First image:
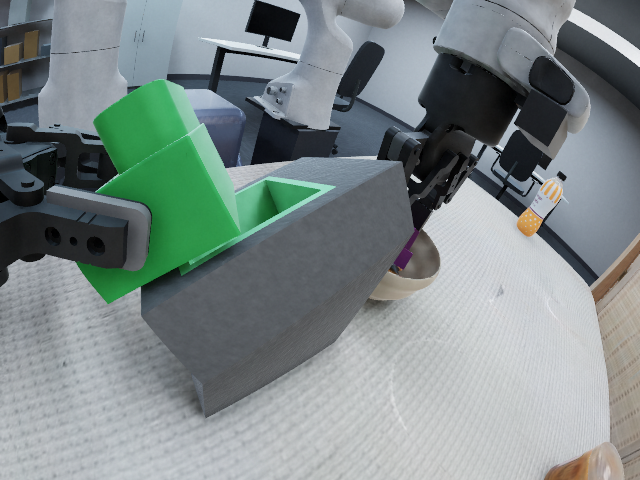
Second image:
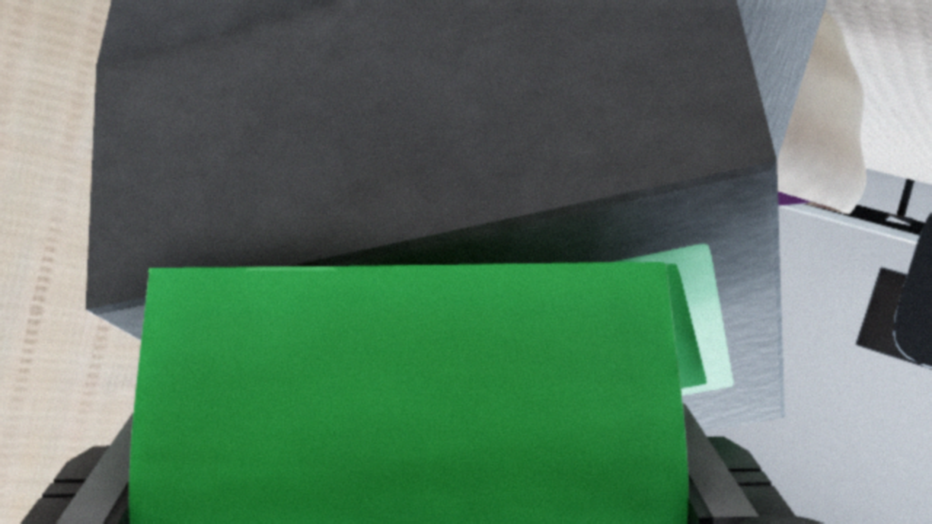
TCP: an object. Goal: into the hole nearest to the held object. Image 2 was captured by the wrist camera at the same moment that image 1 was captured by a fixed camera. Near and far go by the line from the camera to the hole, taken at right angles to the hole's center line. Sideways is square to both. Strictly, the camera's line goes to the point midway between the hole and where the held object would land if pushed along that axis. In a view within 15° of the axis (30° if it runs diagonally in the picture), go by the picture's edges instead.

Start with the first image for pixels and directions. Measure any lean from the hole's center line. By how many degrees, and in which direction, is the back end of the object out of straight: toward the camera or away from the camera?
4°, toward the camera

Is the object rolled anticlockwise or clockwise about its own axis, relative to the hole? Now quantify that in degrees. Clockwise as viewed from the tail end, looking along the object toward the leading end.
18 deg clockwise

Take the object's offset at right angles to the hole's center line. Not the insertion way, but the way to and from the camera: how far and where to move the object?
10.4 mm farther from the camera

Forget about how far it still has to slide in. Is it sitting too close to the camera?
Yes

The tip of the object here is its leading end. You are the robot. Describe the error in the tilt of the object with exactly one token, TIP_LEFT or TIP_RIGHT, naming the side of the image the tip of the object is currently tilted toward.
TIP_RIGHT

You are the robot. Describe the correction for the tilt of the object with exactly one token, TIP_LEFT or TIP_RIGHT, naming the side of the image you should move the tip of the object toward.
TIP_LEFT
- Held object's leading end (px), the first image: [175, 234]
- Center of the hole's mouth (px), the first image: [236, 211]
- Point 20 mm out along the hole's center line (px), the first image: [220, 175]
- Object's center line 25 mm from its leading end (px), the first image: [147, 187]
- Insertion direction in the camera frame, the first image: [0.29, 0.83, 0.47]
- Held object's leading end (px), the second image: [412, 361]
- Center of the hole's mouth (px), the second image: [508, 367]
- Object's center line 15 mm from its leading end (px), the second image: [412, 461]
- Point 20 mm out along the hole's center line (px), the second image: [522, 481]
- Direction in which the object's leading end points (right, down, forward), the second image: [-0.03, -0.89, 0.45]
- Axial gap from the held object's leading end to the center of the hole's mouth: 7.0 mm
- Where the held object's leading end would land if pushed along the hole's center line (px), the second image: [408, 317]
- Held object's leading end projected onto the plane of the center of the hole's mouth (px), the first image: [183, 247]
